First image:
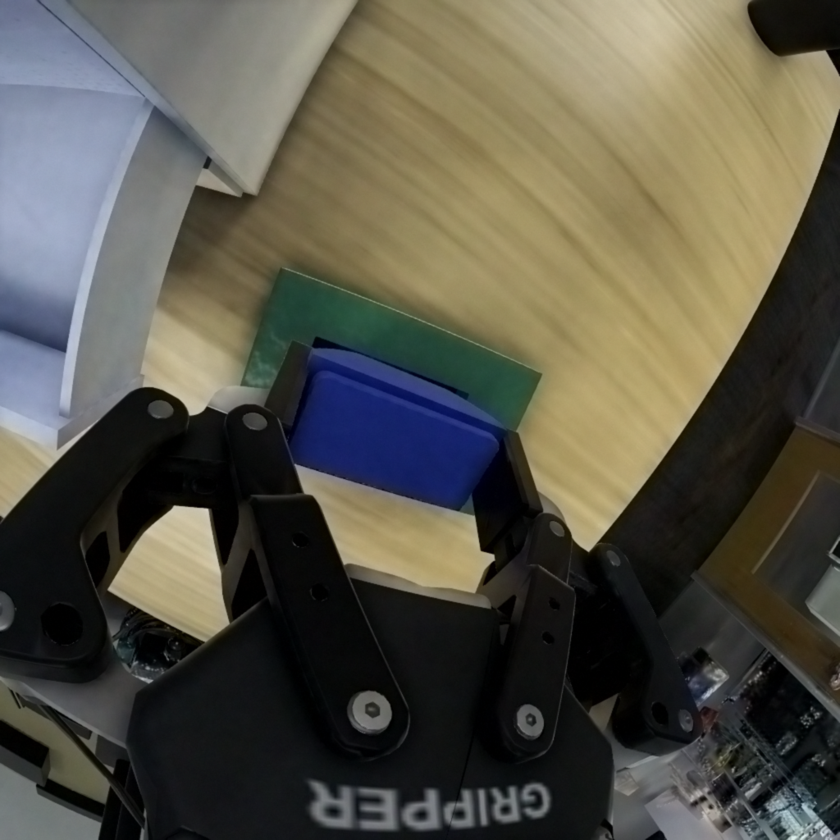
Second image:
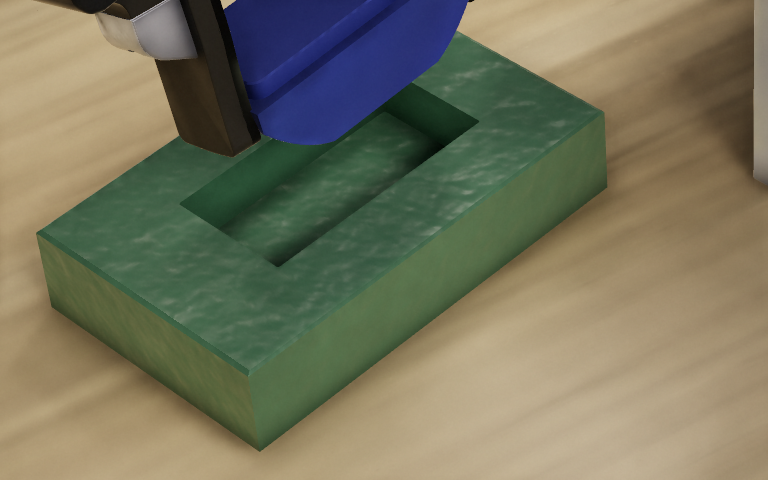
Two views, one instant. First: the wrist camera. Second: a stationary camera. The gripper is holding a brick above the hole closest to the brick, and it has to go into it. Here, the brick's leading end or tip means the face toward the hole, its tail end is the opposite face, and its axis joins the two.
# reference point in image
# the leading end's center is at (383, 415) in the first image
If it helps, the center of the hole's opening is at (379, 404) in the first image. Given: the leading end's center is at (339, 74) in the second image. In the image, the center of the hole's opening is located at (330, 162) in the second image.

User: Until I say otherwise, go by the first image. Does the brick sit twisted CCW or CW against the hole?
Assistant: It sits twisted 3° CW.
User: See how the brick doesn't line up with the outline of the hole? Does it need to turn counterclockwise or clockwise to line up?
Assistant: counterclockwise
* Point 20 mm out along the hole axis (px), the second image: (322, 94)
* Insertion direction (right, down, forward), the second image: [0.08, 0.74, 0.67]
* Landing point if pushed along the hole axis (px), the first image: (376, 394)
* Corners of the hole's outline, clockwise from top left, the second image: (178, 203), (379, 63), (480, 121), (277, 267)
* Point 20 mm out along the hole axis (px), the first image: (386, 421)
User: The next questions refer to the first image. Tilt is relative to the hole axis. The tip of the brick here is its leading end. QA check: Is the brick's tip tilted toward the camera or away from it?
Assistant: The tip is tilted 8° toward the camera.
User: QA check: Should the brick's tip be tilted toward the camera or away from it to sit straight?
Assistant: The tip should be tilted 8° away from the camera.
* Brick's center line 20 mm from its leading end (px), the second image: (318, 5)
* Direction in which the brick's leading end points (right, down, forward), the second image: [0.22, 0.72, 0.66]
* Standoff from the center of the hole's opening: 25.7 mm
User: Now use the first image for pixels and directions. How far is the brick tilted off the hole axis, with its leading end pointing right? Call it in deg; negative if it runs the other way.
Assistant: -1
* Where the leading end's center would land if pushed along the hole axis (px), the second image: (349, 161)
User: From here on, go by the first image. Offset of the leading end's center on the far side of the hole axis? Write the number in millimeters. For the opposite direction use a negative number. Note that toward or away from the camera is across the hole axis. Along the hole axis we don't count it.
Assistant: -4.3
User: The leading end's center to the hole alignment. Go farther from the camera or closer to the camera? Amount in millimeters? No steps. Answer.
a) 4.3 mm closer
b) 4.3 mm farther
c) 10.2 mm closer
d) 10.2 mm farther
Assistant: b
